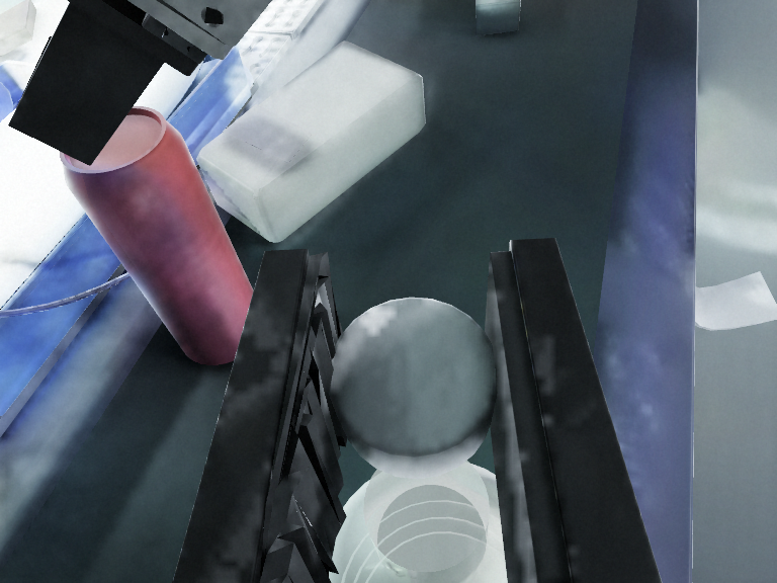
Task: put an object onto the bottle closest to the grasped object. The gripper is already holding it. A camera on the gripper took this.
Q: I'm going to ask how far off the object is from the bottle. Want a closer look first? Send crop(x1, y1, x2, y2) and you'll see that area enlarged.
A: crop(270, 253, 600, 583)
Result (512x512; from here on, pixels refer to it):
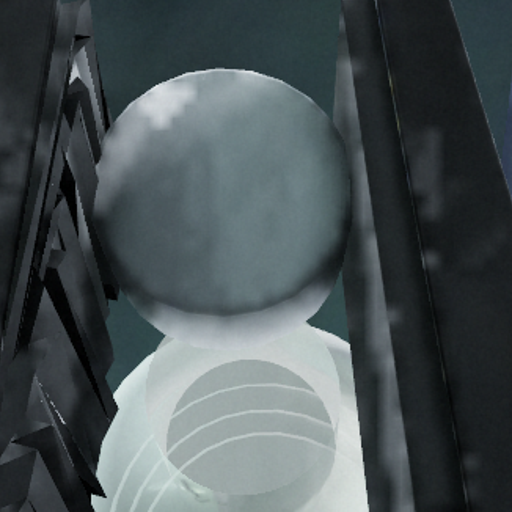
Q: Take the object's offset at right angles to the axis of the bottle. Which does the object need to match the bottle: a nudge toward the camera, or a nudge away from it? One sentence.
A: It needs a nudge toward the camera.
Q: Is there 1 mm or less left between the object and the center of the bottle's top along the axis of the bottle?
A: No
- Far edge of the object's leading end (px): [210, 127]
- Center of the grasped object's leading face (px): [226, 232]
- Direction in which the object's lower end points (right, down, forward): [0.08, 0.51, 0.86]
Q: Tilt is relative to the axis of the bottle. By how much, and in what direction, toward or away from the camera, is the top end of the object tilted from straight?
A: 7° toward the camera
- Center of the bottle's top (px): [241, 389]
